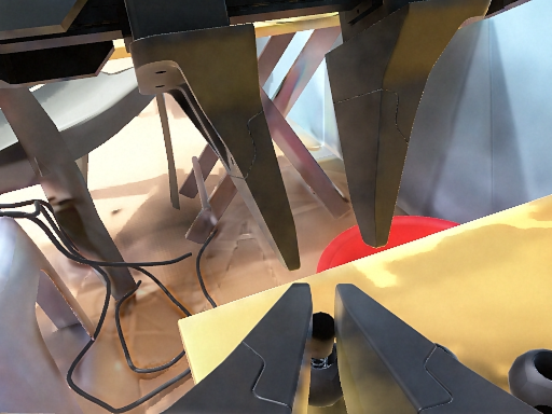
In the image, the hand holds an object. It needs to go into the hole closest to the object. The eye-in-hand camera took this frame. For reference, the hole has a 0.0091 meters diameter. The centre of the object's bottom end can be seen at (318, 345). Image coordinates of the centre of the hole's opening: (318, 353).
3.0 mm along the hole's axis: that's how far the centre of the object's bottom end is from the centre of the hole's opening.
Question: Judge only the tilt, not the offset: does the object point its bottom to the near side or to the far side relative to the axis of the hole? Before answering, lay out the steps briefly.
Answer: If it were straight, the object would be seen about 40° from end-on
It's seen about 22° from end-on
Its rear end leans 40 - 22 = 18° to the near side, so its bottom points to the far side
So: far side

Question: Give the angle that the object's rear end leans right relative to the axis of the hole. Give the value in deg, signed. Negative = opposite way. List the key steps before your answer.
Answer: Bottom at (318, 345)
10 mm back along its center line: (320, 330)
If it were straight, that would be at (317, 318)
The difference has a component of 3.2 px right
At about 4.03 px/mm, that's 3.2 / 4.03 = 0.8 mm
Its rear end leans asin(0.8 / 10) = 5° that way, so its bottom points left
So: 5
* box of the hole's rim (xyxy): [301, 340, 335, 368]
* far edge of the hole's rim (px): (318, 340)
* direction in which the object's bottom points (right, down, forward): [0.01, 0.62, 0.78]
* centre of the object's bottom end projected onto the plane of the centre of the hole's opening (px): (318, 353)
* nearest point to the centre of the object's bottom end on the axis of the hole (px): (318, 346)
